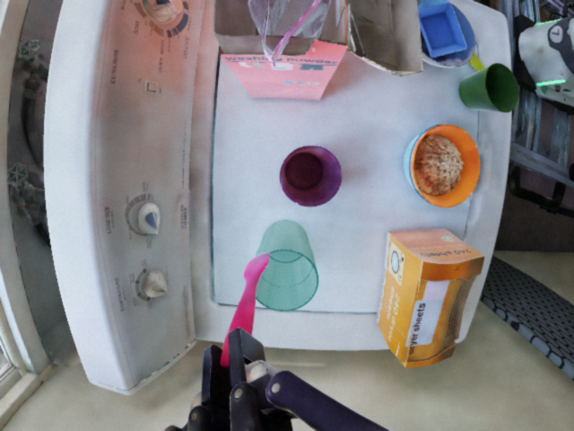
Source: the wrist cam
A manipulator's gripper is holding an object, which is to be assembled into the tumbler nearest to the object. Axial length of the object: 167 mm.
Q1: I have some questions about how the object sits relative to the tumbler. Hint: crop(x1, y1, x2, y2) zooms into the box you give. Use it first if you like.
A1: crop(170, 130, 370, 330)
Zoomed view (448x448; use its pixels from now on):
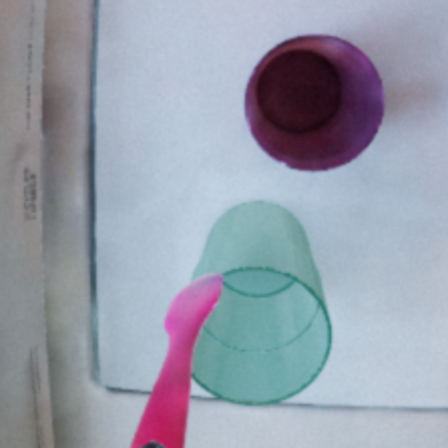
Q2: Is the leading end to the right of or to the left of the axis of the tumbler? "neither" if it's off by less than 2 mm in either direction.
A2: left
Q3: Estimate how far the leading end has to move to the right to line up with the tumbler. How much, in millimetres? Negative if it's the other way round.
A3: 30.1
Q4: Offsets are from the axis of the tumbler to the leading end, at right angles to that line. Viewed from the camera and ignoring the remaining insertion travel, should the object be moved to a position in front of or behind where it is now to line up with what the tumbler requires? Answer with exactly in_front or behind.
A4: behind
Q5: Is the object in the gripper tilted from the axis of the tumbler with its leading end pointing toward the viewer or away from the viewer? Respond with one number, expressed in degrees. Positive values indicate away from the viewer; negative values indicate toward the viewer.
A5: 0.4
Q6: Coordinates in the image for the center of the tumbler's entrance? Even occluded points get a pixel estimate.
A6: (253, 339)
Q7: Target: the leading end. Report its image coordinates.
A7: (199, 280)
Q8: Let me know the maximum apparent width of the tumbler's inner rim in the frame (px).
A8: 148
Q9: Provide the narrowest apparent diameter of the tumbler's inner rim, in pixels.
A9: 132
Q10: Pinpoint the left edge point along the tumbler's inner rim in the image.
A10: (180, 327)
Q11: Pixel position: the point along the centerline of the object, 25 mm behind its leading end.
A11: (193, 300)
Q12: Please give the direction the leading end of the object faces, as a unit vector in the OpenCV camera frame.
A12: [0.00, -0.21, 0.98]
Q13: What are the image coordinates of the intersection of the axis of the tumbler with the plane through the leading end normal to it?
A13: (253, 349)
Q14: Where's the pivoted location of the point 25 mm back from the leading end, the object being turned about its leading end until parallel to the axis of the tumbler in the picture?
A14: (193, 301)
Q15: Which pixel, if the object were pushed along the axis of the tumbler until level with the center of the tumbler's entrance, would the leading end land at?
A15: (201, 272)
